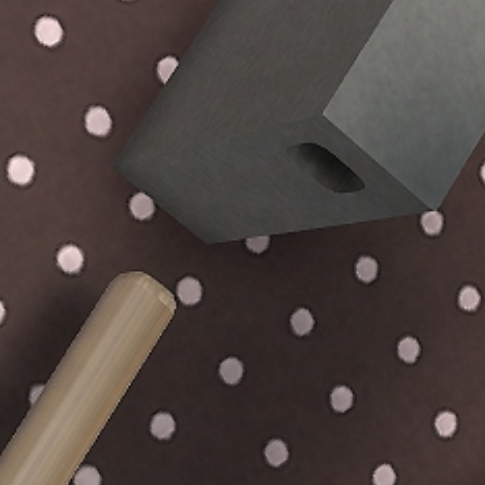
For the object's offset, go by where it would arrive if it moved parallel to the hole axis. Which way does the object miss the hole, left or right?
left
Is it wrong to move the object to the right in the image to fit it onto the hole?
No
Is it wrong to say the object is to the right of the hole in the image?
Yes
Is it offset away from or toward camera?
Toward
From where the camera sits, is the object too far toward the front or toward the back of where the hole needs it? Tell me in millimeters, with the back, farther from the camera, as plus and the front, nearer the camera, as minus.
-2.5 mm
